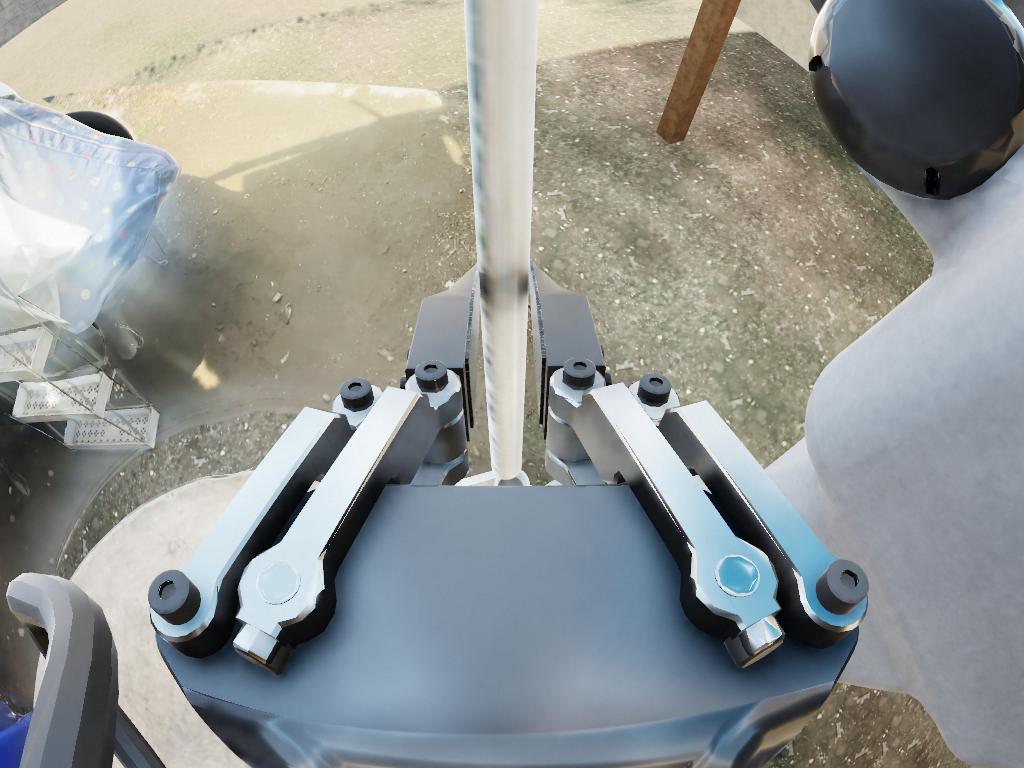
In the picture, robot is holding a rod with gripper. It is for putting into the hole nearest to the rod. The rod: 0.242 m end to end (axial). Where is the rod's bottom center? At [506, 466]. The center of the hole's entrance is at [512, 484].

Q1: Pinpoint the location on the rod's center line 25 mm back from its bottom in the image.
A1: [506, 441]

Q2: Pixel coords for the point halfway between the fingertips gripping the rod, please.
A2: [504, 264]

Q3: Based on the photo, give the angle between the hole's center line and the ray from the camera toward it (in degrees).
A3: 11

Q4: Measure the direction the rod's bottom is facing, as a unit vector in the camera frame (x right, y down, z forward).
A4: [0.00, 0.57, 0.82]

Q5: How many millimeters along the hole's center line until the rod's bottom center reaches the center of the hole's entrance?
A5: Can't tell exactly from nearly end-on: roughly 9 to 37 mm. A look from the side would settle it.

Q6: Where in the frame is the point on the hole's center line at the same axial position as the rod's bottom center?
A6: [514, 476]

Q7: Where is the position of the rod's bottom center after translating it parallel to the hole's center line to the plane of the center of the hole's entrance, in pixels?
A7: [504, 475]

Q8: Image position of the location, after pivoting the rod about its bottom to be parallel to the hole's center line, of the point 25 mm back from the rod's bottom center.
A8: [509, 453]

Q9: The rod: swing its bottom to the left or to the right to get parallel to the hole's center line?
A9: left

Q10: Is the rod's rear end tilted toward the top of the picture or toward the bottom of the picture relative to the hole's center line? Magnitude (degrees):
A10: 13° up

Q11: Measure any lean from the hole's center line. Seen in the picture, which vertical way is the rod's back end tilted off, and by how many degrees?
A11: Up, 13°

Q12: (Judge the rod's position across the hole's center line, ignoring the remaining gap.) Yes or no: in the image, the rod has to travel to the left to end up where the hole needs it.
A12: No

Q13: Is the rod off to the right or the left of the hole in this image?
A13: The left

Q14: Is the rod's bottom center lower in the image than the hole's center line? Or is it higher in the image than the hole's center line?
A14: higher
